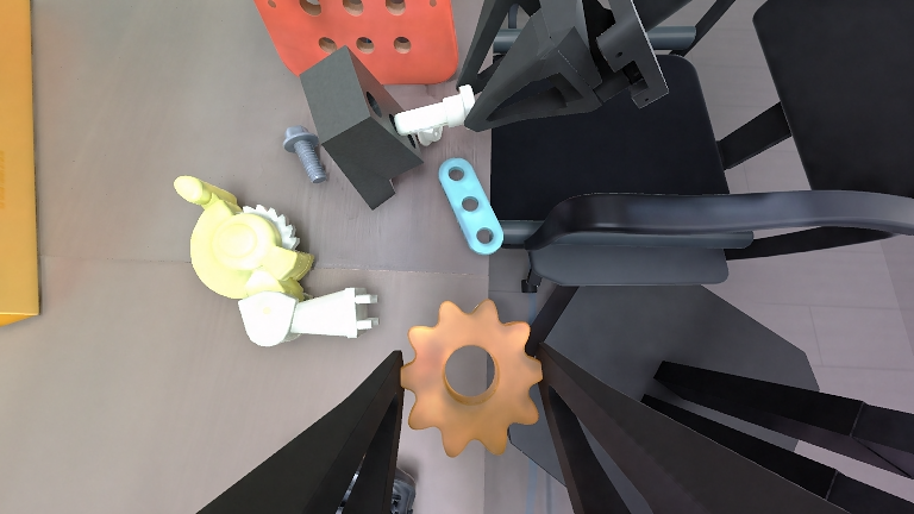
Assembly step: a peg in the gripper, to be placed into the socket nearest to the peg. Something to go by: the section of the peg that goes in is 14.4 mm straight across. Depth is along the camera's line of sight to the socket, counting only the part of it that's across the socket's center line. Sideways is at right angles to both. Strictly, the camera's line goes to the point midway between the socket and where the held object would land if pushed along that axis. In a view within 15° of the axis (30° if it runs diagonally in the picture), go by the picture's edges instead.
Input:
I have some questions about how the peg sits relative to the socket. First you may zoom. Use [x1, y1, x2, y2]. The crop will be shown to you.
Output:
[370, 50, 490, 170]
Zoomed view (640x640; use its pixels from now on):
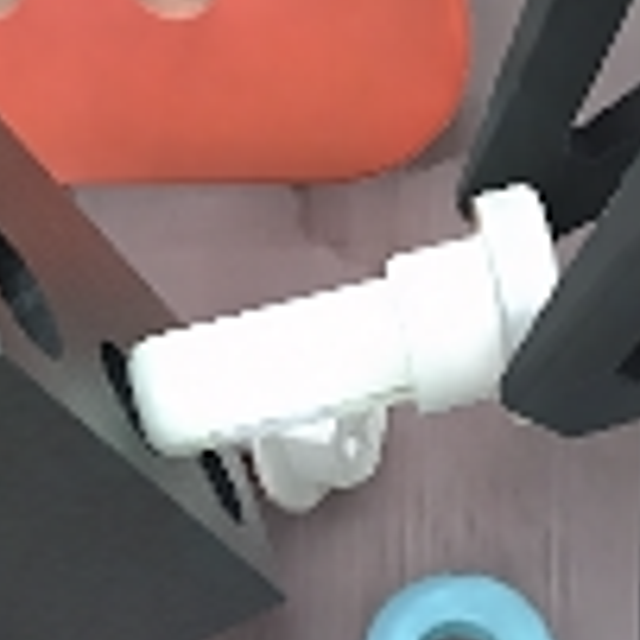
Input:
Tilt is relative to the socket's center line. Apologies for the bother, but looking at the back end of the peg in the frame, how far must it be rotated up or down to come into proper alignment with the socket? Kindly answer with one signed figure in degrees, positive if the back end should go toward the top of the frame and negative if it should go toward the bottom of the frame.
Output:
+12.4°
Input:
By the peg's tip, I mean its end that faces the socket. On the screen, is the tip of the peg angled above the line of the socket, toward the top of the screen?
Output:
Yes
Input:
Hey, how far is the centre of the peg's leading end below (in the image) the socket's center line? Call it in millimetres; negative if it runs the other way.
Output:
+1
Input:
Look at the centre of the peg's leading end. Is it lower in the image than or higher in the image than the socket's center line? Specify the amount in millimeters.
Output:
Lower, 1 mm
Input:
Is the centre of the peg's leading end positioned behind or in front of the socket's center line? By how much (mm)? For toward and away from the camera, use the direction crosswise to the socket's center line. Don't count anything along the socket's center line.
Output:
Can't tell exactly from this view: probably between 11 mm in front and 4 mm behind. I'd look again from closer, or from another side.
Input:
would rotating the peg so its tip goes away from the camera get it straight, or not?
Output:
yes
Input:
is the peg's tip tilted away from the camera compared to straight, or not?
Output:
no
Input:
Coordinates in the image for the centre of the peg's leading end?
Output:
[142, 403]
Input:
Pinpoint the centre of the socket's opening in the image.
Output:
[134, 398]
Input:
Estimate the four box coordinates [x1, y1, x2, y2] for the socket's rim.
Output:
[100, 339, 165, 456]
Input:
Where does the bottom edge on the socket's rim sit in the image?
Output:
[163, 455]
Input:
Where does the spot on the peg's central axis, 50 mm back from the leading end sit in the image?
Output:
[509, 311]
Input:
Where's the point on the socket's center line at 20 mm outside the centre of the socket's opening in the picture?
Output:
[263, 329]
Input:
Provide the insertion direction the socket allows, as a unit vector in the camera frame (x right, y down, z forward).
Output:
[-0.91, 0.34, 0.25]
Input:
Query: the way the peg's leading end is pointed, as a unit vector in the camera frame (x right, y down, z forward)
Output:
[-0.98, 0.21, 0.06]
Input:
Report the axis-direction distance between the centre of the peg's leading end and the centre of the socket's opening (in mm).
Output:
2 mm
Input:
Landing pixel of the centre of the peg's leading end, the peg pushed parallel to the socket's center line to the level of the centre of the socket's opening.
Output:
[131, 410]
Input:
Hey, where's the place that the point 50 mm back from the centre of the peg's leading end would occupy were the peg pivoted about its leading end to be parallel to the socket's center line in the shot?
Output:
[484, 221]
